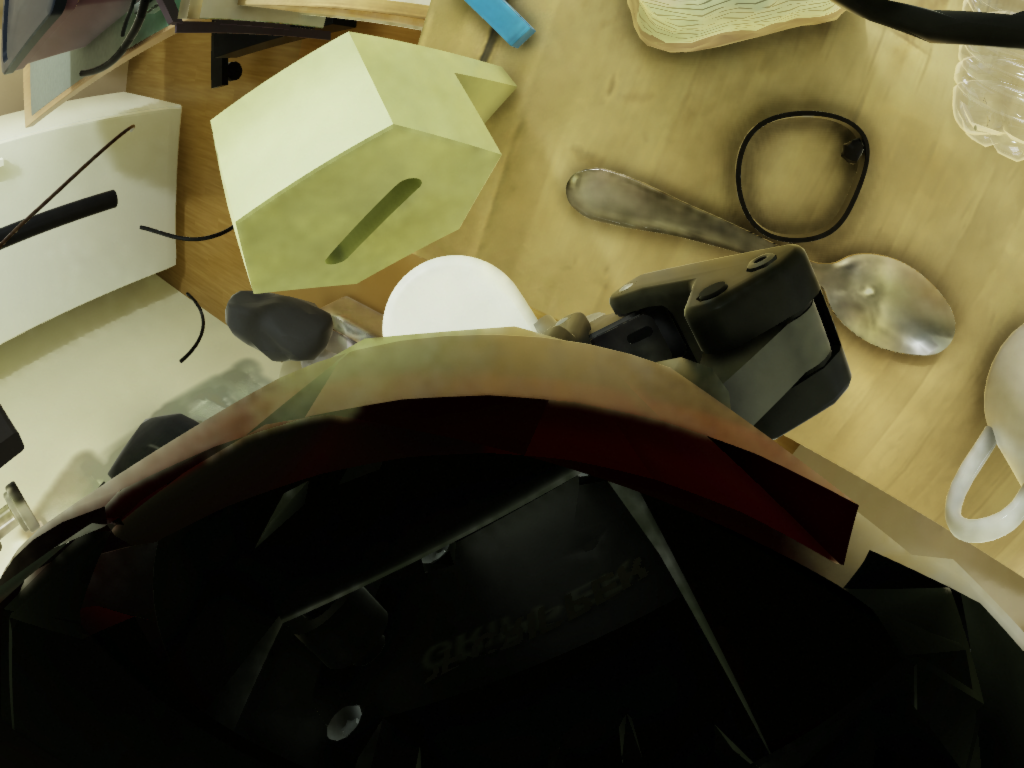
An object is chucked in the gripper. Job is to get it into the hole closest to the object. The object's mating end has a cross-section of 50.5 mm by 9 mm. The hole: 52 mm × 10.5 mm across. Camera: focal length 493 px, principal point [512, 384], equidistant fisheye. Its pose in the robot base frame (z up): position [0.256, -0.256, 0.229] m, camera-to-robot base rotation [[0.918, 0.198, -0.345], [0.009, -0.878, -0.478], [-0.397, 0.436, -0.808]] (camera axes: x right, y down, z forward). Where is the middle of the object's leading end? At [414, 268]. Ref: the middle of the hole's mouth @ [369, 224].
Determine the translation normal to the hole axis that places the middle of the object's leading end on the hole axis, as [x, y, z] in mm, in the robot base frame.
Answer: [-5.2, -1.8, 6.2]

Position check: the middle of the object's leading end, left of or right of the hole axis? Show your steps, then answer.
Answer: Leading end at [414, 268], hole at [369, 224]
Gap along the axis ≈ 21.5 mm
Pushed straight in, it lands at [391, 216]
Its miss has a component of 23.4 px right
Scale that way ≈ 2.88 px/mm
Offset = 23.4 / 2.88 = 8.1 mm
Answer: right

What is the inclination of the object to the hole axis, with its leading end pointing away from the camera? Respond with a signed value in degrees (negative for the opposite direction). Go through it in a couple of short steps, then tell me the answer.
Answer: If it were straight, the object would be seen about 70° from end-on
It's seen about 83° from end-on
Its back end leans 83 - 70 = 13° farther from the camera, so its leading end points closer to the camera
Answer: -13

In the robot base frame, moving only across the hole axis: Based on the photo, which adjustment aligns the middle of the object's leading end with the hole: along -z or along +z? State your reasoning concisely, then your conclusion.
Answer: Move right ≈ -8.1 mm, along [0.71, 0.33, -0.63]
Move farther from the camera ≈ -1.5 mm, along [-0.39, -0.56, -0.73]
z: -8.1 × -0.63 + -1.5 × -0.73 = 6.2 mm
Answer: +z

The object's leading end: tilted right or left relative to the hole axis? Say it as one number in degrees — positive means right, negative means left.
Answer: -9

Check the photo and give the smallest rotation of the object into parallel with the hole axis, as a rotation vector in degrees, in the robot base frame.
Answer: [-12, -9, 1]

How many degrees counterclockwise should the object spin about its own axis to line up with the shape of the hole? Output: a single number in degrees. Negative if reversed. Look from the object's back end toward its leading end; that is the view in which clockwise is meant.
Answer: +29

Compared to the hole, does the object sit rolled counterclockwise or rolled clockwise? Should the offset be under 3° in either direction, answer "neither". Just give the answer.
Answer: clockwise
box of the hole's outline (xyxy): [324, 178, 421, 264]
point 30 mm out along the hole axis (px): [401, 298]
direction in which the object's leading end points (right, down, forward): [-0.54, -0.82, -0.18]
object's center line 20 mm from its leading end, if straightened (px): [438, 319]
